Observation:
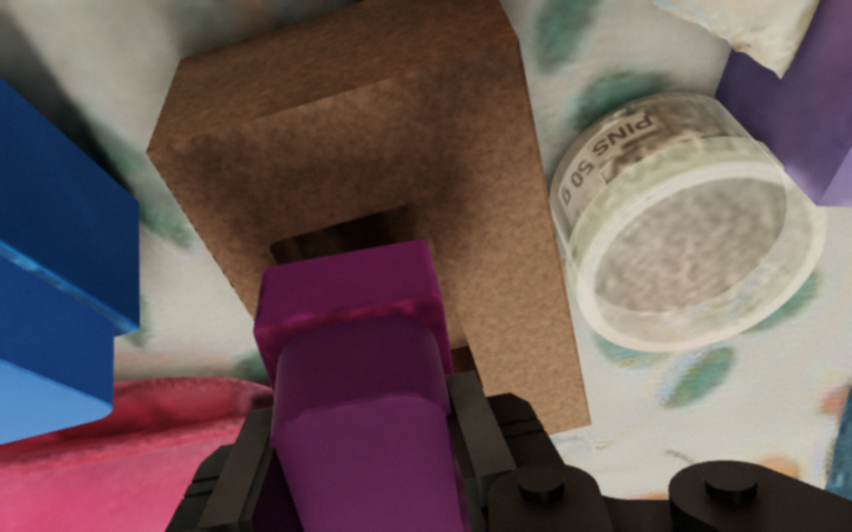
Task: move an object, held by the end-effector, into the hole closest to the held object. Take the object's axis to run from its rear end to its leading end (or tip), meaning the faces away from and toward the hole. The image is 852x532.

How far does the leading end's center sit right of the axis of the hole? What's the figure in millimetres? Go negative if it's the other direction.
-4.1
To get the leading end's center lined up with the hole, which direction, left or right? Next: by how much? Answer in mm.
4.1 mm right
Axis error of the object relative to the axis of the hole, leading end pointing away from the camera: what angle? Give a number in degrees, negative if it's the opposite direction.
10
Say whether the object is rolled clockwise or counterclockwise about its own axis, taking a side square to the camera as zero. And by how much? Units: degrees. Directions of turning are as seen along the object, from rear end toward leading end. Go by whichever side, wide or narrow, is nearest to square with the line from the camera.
6 degrees counterclockwise
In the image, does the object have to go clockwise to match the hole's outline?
No.
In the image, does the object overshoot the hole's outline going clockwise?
Yes.
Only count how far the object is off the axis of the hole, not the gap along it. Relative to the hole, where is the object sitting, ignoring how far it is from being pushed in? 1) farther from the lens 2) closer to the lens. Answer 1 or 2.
2
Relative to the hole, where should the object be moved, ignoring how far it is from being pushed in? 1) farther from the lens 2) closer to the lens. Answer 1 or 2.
1
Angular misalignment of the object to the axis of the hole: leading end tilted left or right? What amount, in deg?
1 degree left
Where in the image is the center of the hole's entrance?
[388, 326]
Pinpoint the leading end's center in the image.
[374, 380]
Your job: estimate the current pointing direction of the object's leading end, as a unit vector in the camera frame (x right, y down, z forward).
[-0.12, -0.51, 0.85]
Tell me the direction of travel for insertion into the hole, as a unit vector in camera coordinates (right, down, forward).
[-0.11, -0.65, 0.75]
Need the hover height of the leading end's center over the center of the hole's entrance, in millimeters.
17.6
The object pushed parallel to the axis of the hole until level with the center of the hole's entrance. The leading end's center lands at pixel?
[370, 320]
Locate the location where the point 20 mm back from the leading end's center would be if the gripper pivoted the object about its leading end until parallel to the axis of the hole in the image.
[379, 463]
